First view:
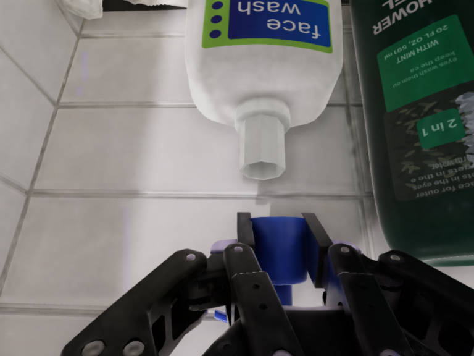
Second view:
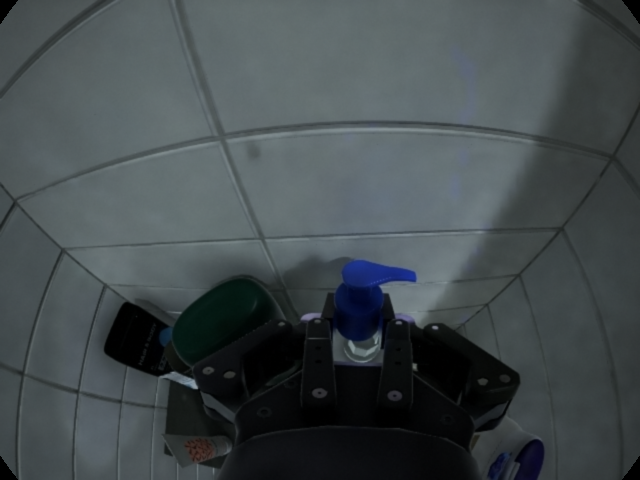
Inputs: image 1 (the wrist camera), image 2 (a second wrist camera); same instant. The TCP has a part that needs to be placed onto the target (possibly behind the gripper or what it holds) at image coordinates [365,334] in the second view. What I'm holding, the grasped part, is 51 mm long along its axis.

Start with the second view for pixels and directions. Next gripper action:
Tilt the part's back end 5° to the right and 13° nearer to the camera, pivoting on its leading end. Move the part 7.7 mm to the right. Then guide it straight on.
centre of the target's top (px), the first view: (262, 170)
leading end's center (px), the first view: (276, 218)
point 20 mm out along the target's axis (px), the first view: (262, 205)
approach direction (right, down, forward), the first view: [0.03, -0.91, 0.41]
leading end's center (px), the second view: (357, 322)
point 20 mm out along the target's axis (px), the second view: (367, 327)
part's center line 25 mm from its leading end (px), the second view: (358, 300)
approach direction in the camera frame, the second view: [0.07, 0.58, 0.81]
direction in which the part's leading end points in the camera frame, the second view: [0.08, 0.75, 0.66]
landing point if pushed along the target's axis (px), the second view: (355, 332)
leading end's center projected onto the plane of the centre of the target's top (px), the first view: (275, 172)
